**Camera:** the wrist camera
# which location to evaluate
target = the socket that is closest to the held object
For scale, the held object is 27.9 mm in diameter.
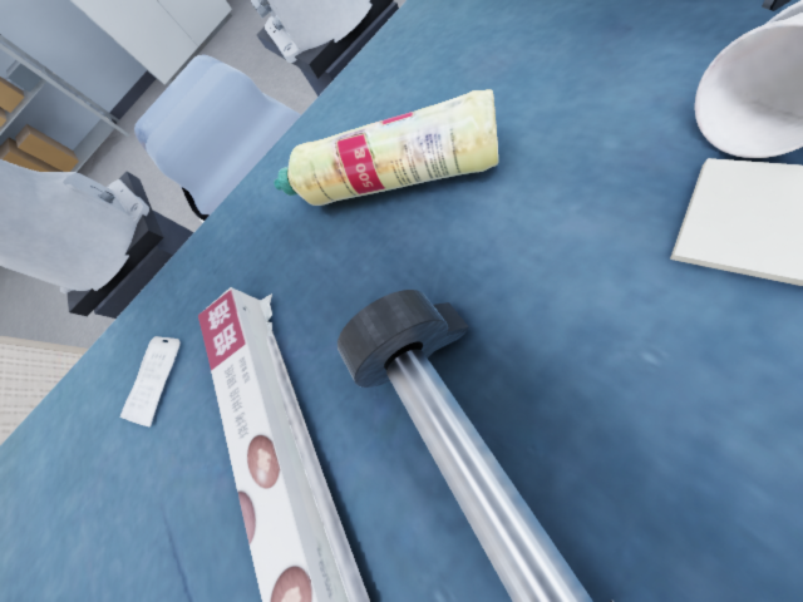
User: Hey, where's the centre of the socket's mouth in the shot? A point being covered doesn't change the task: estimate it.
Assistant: (403, 356)
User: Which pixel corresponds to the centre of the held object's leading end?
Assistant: (405, 363)
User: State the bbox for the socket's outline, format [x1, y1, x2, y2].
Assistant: [384, 341, 423, 370]
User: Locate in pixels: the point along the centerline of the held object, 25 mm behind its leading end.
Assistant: (424, 394)
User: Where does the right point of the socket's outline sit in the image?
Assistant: (422, 343)
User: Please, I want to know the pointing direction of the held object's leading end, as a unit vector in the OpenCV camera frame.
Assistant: [-0.47, -0.65, 0.60]
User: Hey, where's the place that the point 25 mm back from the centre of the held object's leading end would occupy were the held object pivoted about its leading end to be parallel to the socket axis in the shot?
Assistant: (425, 396)
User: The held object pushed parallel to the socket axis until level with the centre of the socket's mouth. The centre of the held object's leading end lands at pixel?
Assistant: (402, 358)
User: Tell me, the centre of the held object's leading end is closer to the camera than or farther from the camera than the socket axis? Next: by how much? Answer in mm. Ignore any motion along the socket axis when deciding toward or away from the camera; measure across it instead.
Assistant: Hard to tell from this view: probably between 0.0 mm and 11.0 mm farther. I'd look again from closer, or from another side.
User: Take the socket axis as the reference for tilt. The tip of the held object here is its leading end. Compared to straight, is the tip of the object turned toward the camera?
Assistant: No
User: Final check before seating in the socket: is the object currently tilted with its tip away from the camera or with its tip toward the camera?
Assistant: It is tilted with its tip 8° away from the camera.
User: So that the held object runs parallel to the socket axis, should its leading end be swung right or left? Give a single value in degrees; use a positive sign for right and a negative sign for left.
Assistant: 0
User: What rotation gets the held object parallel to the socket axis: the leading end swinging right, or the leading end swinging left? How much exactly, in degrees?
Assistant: 0 degrees
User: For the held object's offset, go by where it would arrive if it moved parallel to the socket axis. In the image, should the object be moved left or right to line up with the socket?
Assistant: Right
